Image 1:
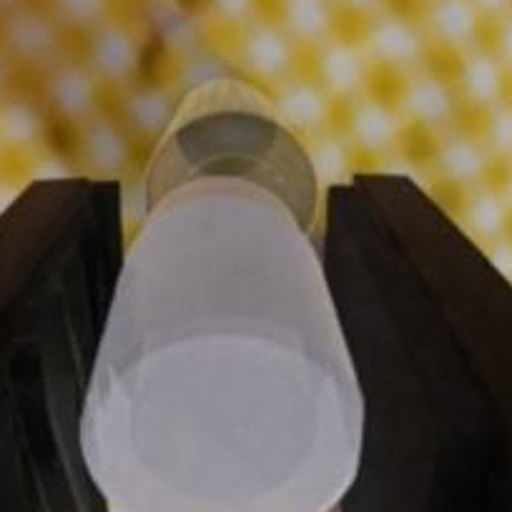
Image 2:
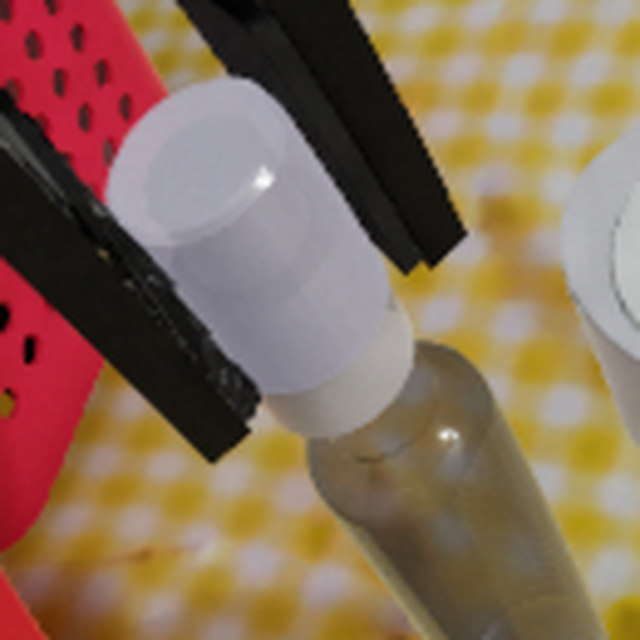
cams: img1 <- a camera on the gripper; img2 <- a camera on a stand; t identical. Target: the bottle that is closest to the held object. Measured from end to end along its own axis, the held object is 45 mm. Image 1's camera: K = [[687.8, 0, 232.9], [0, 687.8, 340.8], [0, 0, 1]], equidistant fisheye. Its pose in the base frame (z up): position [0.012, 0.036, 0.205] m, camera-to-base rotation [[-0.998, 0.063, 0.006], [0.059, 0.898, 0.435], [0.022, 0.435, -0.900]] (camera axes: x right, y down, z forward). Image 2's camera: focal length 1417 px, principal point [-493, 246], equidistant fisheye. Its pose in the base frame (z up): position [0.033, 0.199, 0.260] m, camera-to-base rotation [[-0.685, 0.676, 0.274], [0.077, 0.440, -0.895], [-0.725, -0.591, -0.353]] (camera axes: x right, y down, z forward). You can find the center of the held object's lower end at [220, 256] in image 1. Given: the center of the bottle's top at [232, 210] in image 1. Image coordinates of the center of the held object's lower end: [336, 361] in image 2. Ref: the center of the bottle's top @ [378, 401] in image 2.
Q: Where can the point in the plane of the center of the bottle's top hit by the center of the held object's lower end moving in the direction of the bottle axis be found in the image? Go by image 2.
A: [376, 421]
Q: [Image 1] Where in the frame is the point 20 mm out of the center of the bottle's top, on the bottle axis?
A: [236, 249]
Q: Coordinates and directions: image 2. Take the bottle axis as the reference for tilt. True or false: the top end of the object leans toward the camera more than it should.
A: True
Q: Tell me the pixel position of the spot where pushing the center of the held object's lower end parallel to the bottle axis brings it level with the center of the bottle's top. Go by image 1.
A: [220, 225]
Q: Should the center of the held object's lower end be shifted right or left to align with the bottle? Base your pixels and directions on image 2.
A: right
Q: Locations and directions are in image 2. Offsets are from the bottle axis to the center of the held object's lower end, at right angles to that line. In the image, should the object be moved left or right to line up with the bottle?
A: Right
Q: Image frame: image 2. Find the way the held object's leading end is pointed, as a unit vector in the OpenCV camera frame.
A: [0.72, 0.57, 0.39]
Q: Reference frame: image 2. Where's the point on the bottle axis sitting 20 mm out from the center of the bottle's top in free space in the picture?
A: [325, 321]
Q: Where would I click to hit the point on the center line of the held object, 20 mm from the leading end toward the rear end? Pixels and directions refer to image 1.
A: [221, 319]
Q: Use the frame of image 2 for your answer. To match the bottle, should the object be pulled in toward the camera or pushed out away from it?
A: Pushed out
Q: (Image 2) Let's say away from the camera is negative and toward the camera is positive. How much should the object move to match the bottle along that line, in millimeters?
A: -3 mm
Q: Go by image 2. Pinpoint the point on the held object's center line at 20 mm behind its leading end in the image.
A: [279, 277]
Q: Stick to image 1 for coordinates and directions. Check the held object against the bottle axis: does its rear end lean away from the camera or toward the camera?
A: away
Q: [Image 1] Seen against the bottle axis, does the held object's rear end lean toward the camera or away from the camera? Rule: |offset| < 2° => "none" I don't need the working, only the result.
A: away
